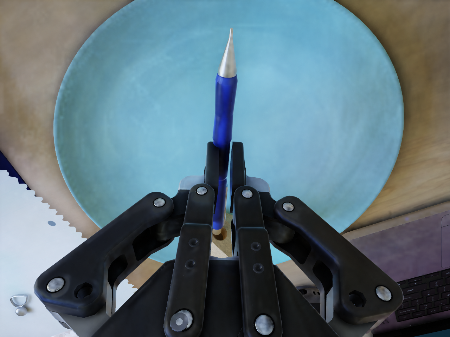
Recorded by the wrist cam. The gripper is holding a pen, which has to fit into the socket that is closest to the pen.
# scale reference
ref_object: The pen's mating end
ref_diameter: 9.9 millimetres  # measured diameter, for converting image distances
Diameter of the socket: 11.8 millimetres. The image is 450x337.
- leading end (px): (216, 231)
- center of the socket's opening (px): (219, 233)
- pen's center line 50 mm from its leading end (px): (219, 185)
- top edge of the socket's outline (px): (220, 225)
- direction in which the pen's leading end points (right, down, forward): [-0.06, 0.75, 0.66]
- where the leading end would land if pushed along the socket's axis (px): (216, 232)
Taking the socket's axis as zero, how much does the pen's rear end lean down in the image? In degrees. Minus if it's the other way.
-16
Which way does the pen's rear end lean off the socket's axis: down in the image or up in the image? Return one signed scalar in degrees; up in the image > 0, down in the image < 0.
16
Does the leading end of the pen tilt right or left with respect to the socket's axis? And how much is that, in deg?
right, 12°
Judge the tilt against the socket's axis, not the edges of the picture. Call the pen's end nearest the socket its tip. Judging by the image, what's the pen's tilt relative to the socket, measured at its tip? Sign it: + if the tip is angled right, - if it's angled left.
12°
